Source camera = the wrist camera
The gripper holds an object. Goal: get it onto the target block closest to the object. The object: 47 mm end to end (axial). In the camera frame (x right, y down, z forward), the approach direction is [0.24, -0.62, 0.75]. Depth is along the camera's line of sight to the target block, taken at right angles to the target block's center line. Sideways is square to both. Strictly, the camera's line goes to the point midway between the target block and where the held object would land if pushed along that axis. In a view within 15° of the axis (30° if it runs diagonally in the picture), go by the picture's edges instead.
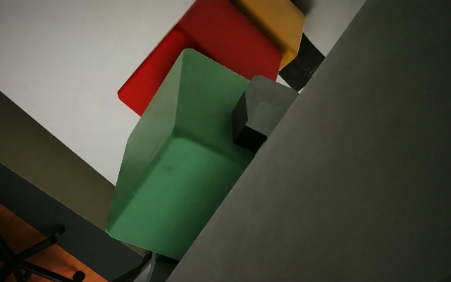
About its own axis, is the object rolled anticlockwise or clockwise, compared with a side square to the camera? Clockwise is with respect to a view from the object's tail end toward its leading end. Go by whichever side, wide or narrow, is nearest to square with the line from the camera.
Clockwise
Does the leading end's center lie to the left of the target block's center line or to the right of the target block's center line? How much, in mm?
11.0 mm right
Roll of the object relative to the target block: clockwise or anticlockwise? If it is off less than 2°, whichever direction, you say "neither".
Anticlockwise
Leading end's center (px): (209, 122)
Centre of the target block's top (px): (187, 103)
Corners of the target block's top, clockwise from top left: (175, 24), (269, 110), (197, 164), (112, 96)
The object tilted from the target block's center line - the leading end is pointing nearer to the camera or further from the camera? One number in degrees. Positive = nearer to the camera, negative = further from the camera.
-7
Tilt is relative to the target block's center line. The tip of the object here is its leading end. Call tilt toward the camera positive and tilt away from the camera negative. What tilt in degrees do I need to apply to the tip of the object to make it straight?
+7°
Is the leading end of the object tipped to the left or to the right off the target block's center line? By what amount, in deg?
14° left
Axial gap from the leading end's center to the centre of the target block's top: 9.3 mm
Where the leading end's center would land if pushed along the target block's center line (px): (216, 108)
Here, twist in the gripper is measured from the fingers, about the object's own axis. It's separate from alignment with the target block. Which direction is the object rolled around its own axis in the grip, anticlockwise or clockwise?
Clockwise
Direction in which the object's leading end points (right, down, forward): [-0.03, -0.63, 0.78]
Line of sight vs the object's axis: 36°
